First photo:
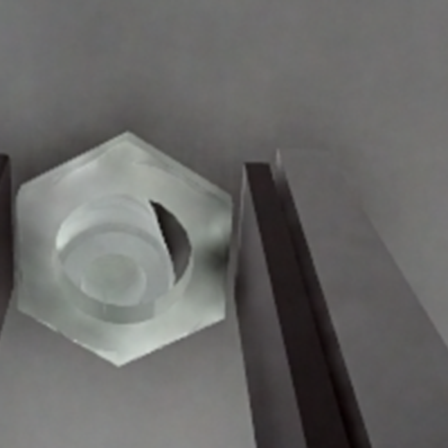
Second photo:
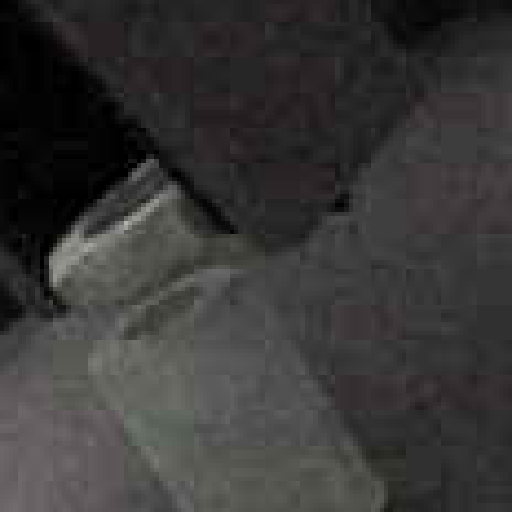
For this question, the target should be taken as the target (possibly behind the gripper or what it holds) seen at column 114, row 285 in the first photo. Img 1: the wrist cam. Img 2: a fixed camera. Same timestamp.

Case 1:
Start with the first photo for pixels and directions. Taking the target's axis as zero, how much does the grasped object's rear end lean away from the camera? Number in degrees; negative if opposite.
+3
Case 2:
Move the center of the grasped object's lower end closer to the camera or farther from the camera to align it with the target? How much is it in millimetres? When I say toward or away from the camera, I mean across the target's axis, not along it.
Farther, 4.5 mm
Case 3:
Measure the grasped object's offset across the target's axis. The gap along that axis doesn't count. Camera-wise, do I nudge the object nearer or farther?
farther
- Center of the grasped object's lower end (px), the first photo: [124, 244]
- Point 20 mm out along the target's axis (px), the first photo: [130, 382]
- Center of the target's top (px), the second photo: [162, 312]
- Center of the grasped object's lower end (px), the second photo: [194, 223]
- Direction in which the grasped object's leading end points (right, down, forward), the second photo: [0.60, 0.76, 0.26]
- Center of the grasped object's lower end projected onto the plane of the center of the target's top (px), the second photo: [221, 266]
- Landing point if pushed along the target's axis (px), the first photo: [121, 233]
